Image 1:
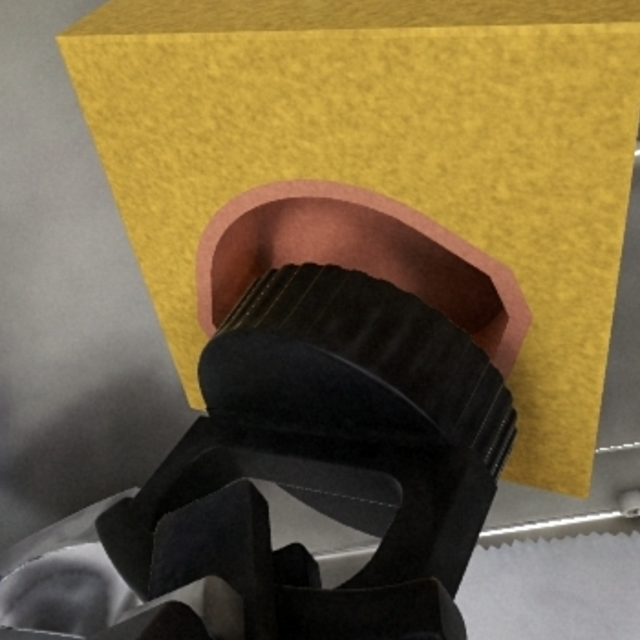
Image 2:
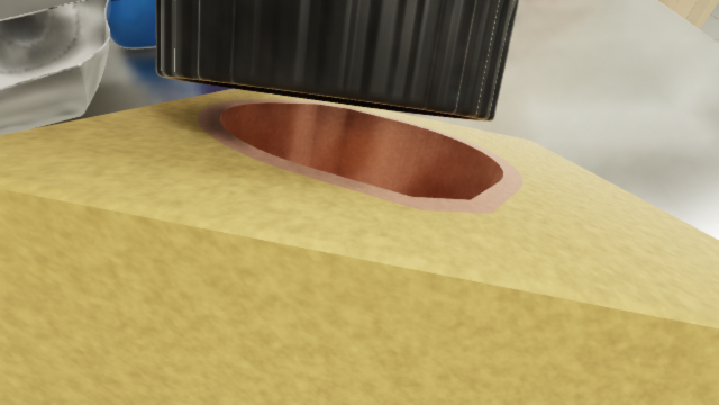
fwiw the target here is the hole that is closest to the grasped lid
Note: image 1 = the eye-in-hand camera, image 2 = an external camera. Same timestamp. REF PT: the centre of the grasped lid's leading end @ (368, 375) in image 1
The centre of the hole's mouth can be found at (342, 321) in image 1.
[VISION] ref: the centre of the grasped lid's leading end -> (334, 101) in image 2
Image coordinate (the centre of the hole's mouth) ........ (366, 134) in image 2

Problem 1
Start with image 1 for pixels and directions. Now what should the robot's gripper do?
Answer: Tilt the grasped lid's tail end 6° right and 7° toward the camera, pivoting on its leading end. Shift the grasped lid 10.8 mm left and 4.8 mm toward the camera. Then guide it straight in.
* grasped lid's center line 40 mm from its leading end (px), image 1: (281, 519)
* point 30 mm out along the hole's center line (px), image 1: (294, 415)
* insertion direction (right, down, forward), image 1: [0.40, -0.62, 0.68]
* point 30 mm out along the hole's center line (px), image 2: (393, 3)
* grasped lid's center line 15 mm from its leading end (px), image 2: (341, 29)
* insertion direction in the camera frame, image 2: [-0.19, 0.90, 0.40]
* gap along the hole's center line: 7.6 mm
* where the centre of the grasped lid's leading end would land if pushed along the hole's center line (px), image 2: (329, 134)
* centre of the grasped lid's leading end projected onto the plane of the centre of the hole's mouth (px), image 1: (378, 353)
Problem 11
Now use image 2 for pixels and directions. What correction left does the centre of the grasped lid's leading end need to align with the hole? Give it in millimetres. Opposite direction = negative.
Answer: -9.1
